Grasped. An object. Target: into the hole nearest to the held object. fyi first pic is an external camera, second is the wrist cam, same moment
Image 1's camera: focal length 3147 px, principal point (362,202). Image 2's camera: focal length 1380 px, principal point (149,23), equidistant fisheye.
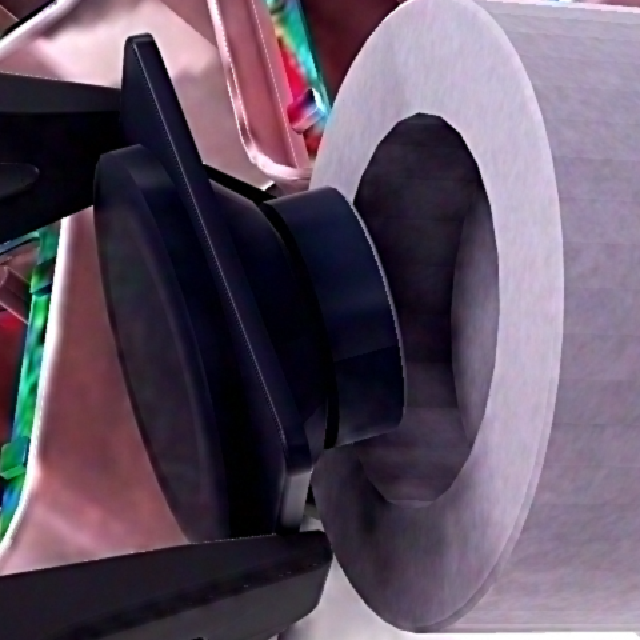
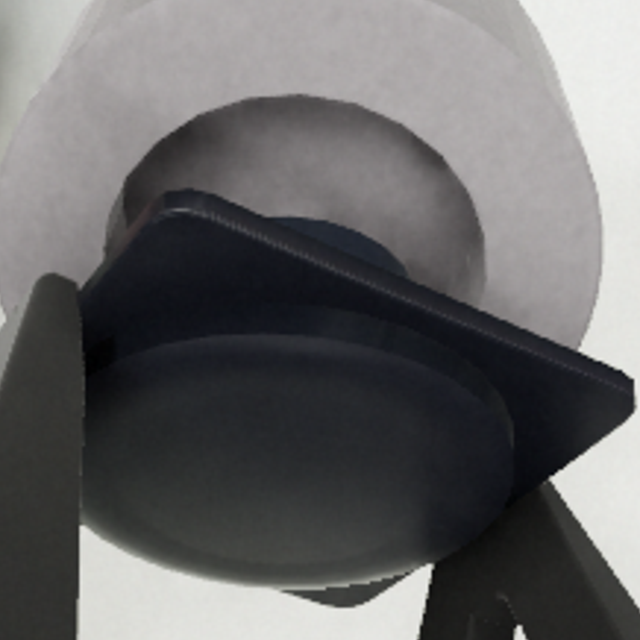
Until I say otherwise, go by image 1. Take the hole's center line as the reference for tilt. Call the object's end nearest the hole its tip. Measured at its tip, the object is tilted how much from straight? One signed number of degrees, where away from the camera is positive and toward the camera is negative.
-9°

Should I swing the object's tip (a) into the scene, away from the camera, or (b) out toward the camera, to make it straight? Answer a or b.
a

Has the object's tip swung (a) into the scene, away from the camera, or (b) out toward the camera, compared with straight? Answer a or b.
b

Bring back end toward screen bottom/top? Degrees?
Toward screen top, 17°

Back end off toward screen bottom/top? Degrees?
Toward screen bottom, 17°
